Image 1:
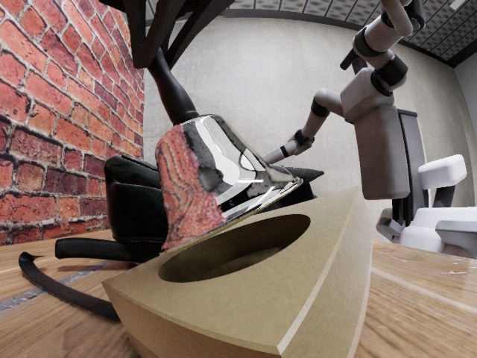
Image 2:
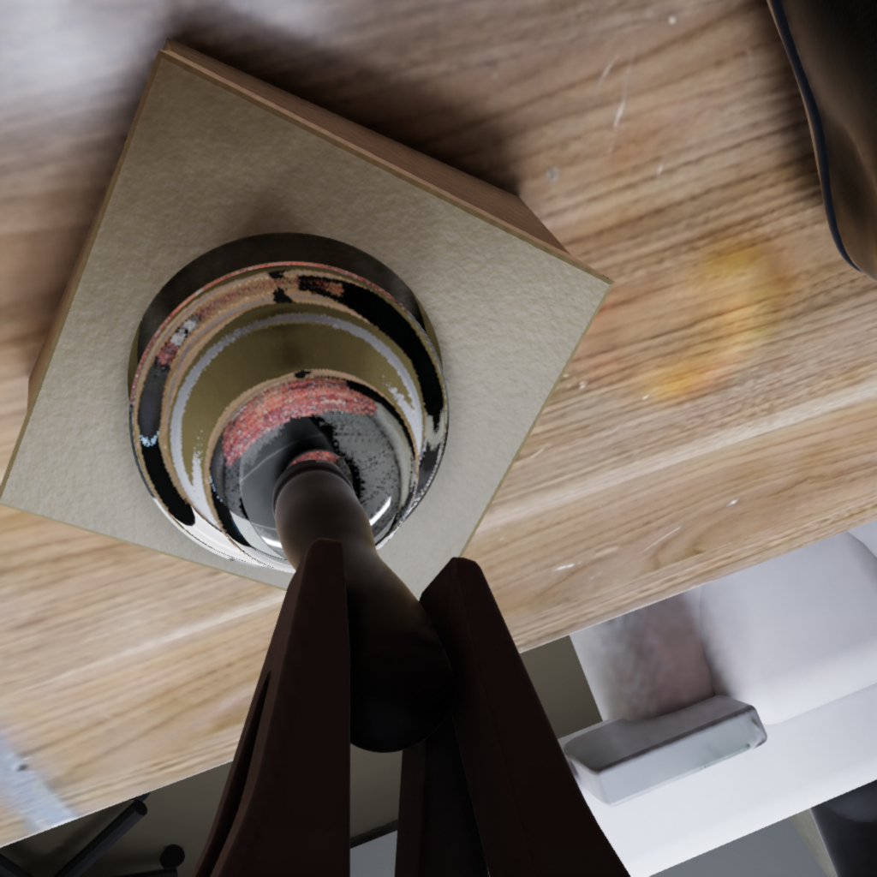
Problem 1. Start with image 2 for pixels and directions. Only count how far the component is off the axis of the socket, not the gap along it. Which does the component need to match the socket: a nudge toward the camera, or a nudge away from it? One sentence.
It needs a nudge toward the camera.
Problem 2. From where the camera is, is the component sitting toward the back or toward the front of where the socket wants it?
back
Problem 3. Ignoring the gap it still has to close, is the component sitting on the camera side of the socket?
No
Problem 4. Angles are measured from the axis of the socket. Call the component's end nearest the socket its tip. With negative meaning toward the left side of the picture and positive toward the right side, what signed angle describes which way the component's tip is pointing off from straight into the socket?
-3°
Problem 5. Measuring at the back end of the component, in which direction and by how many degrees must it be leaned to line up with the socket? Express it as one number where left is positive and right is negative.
+3°
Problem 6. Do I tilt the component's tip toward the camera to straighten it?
Yes.
